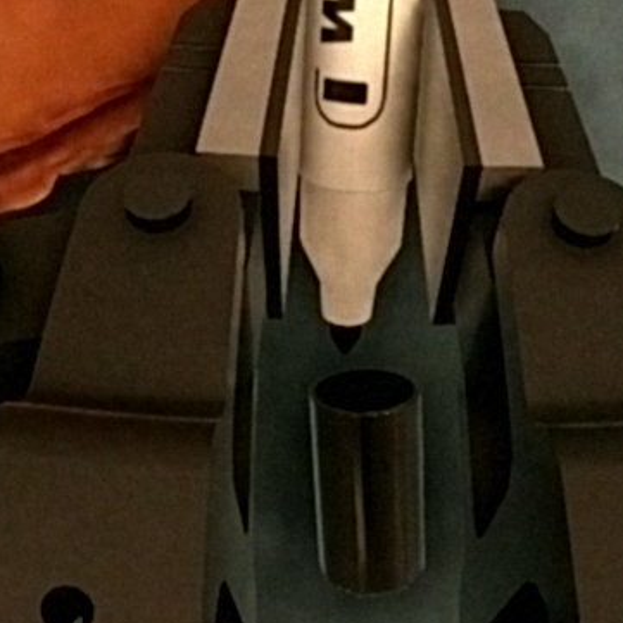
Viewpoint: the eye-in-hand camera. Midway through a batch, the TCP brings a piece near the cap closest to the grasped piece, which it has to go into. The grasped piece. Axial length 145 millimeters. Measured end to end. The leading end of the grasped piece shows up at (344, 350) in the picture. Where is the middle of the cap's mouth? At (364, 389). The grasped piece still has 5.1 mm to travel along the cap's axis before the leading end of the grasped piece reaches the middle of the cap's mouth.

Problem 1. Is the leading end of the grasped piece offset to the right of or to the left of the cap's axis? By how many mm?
Left, 2.5 mm
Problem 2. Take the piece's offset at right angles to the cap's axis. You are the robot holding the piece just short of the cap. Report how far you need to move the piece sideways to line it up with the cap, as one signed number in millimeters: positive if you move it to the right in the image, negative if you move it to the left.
+2.5 mm
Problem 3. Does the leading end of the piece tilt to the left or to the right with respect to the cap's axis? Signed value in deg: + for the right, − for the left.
-4
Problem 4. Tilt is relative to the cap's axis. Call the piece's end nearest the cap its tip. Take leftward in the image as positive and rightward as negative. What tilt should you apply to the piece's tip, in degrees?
-4°
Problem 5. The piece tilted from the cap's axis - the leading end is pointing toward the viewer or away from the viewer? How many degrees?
Away, 10°
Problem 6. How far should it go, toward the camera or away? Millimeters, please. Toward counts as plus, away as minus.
+2.2 mm
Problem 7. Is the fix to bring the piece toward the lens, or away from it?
Toward the lens, 2.2 mm.
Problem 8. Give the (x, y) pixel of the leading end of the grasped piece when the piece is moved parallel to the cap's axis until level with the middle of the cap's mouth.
(345, 383)
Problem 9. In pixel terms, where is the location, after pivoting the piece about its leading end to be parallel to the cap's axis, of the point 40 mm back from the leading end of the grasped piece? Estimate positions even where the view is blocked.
(336, 55)
